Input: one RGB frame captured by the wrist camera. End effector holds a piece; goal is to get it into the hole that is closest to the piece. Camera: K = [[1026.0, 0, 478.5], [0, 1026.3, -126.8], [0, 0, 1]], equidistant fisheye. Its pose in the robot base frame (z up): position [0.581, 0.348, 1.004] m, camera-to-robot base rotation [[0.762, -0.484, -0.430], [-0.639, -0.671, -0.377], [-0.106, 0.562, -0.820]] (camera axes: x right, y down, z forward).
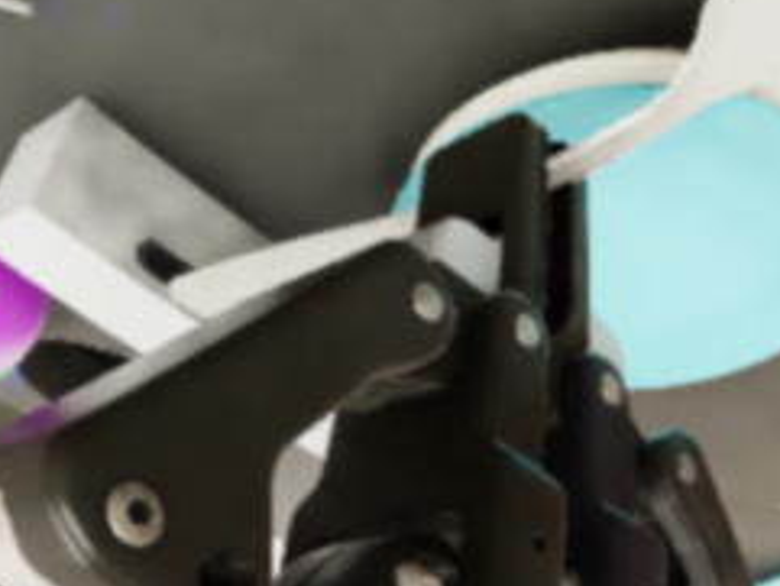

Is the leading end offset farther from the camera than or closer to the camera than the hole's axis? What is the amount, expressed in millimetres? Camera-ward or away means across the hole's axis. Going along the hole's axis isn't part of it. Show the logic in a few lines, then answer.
Leading end at (186, 304), hole at (181, 277)
Gap along the axis ≈ 1.5 mm
Pushed straight in, it lands at (182, 305)
Its miss has a component of 9.9 px closer to the camera
Scale that way ≈ 3.56 px/mm
Offset = 9.9 / 3.56 = 2.8 mm
Final answer: 2.8 mm closer

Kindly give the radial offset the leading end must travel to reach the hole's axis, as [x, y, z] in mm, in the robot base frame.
[0.0, 2.6, -6.0]

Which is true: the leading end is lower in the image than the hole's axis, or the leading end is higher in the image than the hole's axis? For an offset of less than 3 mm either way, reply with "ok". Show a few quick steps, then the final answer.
Leading end at (186, 304), hole at (181, 277)
Gap along the axis ≈ 1.5 mm
Pushed straight in, it lands at (182, 305)
Its miss has a component of 27.5 px down in the image
Scale that way ≈ 4.67 px/mm
Offset = 27.5 / 4.67 = 5.9 mm
Final answer: Lower

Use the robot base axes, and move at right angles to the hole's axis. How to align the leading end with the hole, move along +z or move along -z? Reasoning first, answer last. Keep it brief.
Move down in the image ≈ -5.9 mm, along [0.00, -0.75, 0.66]
Move farther from the camera ≈ 2.8 mm, along [0.00, -0.66, -0.75]
z: -5.9 × 0.66 + 2.8 × -0.75 = -6.0 mm
Final answer: -z

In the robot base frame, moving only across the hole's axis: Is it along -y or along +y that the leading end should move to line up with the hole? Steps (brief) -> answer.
Move down in the image ≈ -5.9 mm, along [0.00, -0.75, 0.66]
Move farther from the camera ≈ 2.8 mm, along [0.00, -0.66, -0.75]
y: -5.9 × -0.75 + 2.8 × -0.66 = 2.6 mm
Final answer: +y

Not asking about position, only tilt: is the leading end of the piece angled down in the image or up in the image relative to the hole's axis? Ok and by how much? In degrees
0°

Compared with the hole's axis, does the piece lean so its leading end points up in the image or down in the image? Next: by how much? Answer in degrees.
0°

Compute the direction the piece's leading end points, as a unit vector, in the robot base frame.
[-1.00, 0.01, 0.01]

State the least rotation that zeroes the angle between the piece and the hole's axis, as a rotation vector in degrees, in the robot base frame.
[0, -1, 0]

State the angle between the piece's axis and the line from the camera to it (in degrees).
40

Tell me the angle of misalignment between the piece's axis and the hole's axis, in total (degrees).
1
